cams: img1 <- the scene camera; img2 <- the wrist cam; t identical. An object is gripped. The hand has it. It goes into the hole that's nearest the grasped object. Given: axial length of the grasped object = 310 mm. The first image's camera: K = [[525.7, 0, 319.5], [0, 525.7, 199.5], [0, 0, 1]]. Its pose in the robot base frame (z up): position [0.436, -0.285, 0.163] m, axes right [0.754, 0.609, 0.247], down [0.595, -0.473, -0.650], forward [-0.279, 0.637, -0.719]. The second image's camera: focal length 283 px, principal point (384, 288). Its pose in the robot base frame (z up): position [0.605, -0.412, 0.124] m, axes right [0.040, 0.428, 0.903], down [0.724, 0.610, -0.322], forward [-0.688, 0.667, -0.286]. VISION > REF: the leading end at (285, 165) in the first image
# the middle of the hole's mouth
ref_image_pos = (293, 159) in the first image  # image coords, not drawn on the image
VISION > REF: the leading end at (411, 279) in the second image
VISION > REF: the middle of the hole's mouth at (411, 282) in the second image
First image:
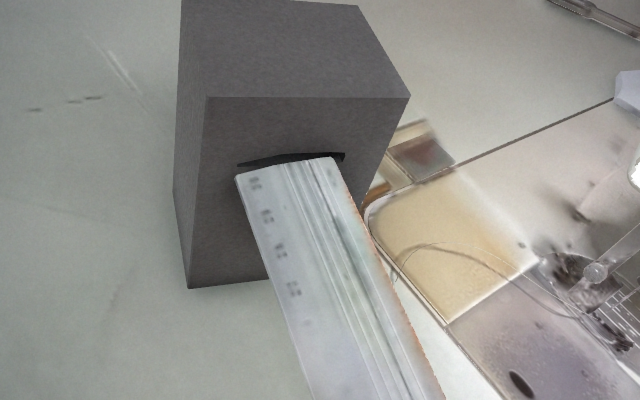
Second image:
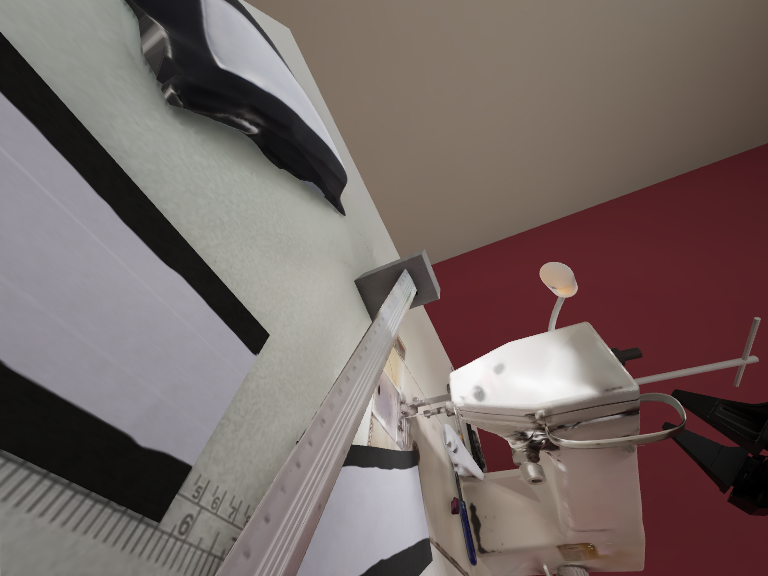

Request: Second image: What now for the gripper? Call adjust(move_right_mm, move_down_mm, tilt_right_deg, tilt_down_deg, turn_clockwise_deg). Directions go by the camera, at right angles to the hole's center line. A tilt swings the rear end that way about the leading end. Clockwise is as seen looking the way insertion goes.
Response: adjust(0.1, 3.8, 4, -9, 0)
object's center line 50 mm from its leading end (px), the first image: (357, 338)
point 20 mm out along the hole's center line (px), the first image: (313, 214)
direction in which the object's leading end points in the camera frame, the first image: [-0.36, -0.82, 0.44]
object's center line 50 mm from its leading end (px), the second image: (401, 299)
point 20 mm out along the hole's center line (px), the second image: (409, 287)
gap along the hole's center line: 3.5 mm
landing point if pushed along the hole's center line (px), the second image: (411, 279)
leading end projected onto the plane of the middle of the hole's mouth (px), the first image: (282, 155)
